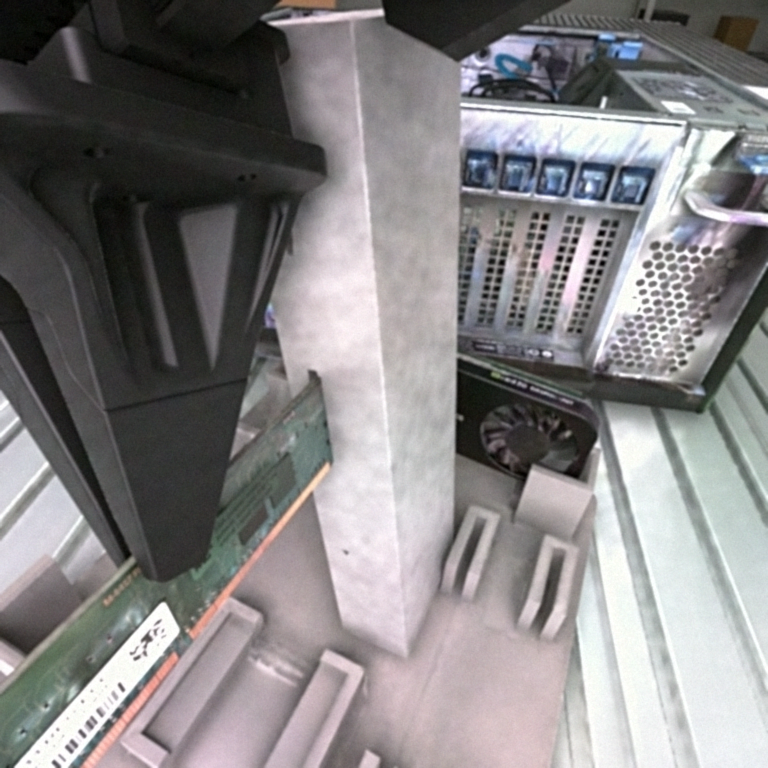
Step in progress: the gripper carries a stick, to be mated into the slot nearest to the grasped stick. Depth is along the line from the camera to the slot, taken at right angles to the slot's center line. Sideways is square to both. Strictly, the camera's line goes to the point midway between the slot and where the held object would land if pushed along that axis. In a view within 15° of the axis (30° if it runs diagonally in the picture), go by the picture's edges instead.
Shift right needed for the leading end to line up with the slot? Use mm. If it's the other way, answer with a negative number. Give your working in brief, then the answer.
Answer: Leading end at (326, 421), slot at (320, 415)
Gap along the axis ≈ 0.6 mm
Pushed straight in, it lands at (327, 420)
Its miss has a component of 7.9 px right
Scale that way ≈ 3.58 px/mm
Offset = 7.9 / 3.58 = 2.2 mm
Answer: -2.2

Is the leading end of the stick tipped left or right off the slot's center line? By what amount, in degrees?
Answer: 2° right
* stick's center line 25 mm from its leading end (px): (272, 482)
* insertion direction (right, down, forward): [0.43, -0.56, 0.71]
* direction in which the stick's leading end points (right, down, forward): [0.45, -0.54, 0.71]
